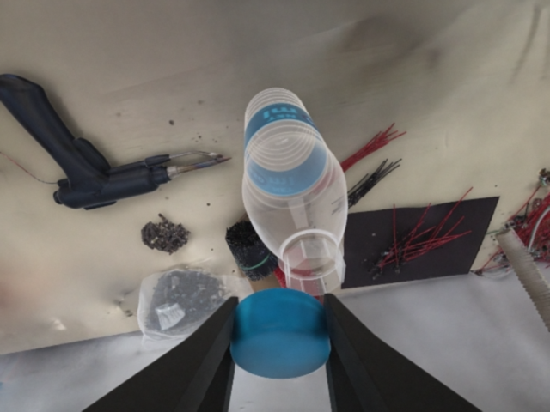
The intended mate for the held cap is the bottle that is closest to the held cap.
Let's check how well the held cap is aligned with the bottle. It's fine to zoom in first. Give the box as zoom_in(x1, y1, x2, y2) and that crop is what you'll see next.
zoom_in(130, 132, 410, 412)
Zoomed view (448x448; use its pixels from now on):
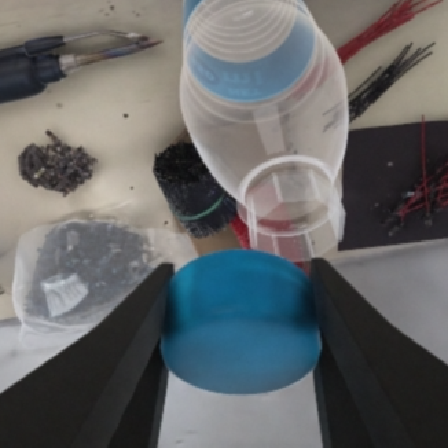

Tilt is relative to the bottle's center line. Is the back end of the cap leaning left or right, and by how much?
Left, 5°

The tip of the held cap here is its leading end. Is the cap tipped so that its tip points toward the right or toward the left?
Its tip points toward the right.

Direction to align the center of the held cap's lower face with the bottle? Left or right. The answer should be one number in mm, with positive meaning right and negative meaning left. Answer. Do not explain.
16.6

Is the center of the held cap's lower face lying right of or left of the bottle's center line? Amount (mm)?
16.6 mm left

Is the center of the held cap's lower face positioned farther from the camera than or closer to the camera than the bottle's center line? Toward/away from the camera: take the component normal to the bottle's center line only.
closer

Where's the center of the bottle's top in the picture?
(297, 231)

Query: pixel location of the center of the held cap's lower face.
(240, 296)

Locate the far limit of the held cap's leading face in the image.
(250, 336)

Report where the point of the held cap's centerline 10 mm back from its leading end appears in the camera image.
(240, 339)

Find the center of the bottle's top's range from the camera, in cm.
13.4 cm

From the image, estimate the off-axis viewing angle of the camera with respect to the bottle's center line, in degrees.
49

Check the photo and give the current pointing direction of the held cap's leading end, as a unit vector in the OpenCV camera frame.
[0.01, -0.58, 0.82]

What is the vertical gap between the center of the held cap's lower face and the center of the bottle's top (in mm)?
22.5

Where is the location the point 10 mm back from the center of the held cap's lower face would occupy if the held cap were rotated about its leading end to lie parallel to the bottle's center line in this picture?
(244, 338)

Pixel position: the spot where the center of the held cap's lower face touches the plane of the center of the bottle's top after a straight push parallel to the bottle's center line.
(232, 222)
